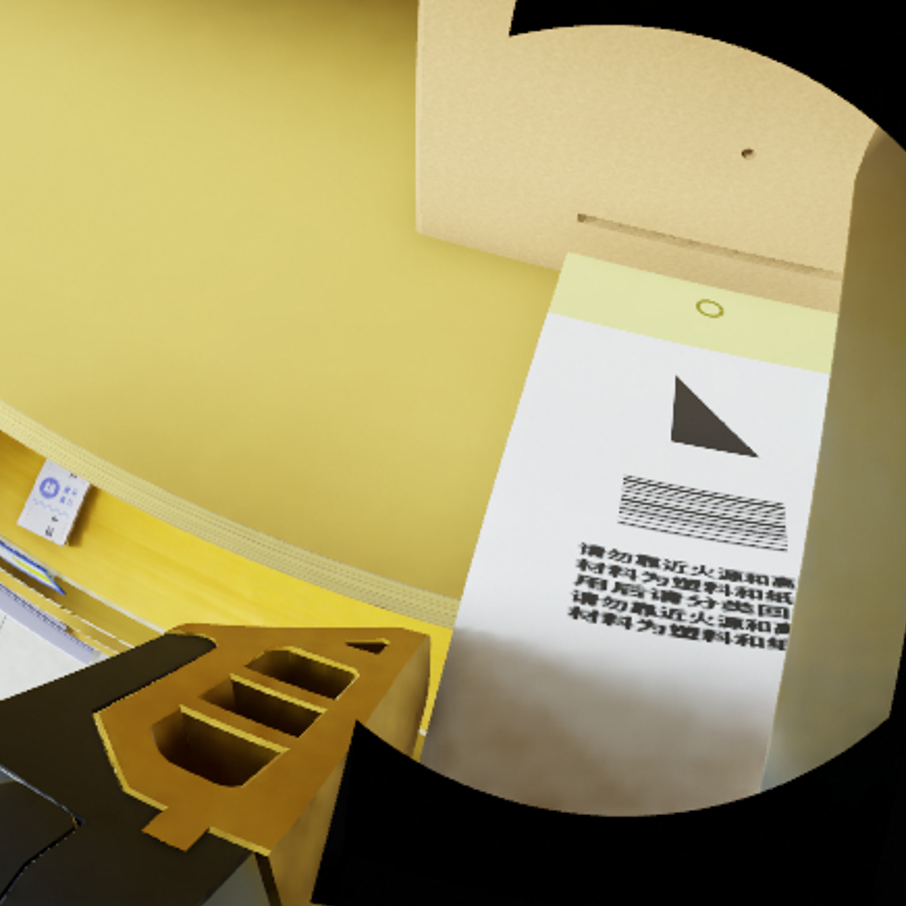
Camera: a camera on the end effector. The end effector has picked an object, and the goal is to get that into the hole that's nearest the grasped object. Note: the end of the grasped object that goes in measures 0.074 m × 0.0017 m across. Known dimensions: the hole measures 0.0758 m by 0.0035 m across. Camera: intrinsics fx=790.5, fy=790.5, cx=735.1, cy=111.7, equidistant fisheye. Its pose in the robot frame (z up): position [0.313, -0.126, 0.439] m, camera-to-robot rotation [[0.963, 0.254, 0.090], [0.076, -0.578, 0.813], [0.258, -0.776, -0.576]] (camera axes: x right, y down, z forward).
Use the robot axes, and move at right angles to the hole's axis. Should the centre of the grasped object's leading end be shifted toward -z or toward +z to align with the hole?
-z

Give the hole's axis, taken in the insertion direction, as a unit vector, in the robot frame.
[-0.02, 1.00, 0.00]

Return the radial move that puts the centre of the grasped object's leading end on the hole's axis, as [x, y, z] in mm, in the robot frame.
[0.5, 0.0, -2.5]

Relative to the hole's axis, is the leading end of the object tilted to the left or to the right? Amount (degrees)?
left, 2°

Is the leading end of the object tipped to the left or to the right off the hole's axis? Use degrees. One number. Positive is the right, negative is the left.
-2
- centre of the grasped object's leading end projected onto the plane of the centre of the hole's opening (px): (714, 243)
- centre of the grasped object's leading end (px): (710, 287)
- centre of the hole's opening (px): (714, 249)
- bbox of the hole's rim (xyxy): [576, 212, 848, 282]
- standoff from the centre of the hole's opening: 16 mm
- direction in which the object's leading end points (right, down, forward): [-0.01, -0.39, 0.92]
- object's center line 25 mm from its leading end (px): (707, 350)
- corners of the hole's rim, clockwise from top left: (577, 212), (848, 274), (843, 282), (576, 221)

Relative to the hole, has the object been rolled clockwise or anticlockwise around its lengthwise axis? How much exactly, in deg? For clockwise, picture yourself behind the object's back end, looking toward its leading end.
clockwise, 1°

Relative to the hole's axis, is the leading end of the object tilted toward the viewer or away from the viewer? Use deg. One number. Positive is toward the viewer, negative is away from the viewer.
-13

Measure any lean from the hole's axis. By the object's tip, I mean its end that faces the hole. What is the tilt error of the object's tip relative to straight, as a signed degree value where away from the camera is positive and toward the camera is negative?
+13°

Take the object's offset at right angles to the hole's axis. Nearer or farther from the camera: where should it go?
farther

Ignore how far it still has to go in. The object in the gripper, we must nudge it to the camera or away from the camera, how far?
Away from the camera, 3 mm.
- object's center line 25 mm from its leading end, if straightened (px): (701, 367)
